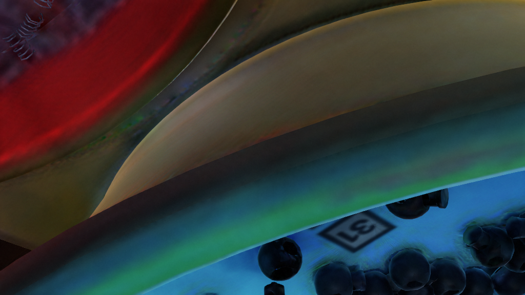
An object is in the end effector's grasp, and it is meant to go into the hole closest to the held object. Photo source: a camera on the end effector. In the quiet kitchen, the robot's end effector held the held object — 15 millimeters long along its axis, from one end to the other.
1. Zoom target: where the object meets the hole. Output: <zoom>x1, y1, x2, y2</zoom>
<zoom>230, 195, 330, 295</zoom>
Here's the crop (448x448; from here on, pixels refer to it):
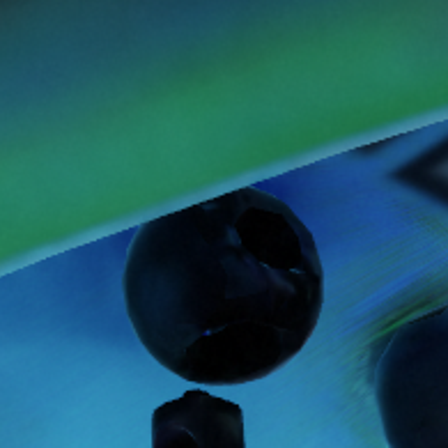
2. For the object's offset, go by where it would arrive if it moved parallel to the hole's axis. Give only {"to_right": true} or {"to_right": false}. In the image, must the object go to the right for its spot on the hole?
{"to_right": true}
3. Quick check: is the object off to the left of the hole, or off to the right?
It's off to the left.
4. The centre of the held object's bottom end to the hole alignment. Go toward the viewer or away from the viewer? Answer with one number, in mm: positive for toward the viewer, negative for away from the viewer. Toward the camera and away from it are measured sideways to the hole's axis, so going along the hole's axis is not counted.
4.6
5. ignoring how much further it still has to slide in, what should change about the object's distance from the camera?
make it closer
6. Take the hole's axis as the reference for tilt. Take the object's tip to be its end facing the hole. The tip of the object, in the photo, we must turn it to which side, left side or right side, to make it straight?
left
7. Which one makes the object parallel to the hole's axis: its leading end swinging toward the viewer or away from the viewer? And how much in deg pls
3° away
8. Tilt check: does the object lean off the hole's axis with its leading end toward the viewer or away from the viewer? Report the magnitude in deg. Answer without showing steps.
3° toward
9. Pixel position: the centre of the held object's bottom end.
[195, 395]
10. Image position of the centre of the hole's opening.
[235, 350]
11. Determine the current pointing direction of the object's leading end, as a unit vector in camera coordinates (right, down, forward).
[-0.04, -0.76, 0.64]
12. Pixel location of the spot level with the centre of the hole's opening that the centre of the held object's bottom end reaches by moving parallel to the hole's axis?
[194, 385]
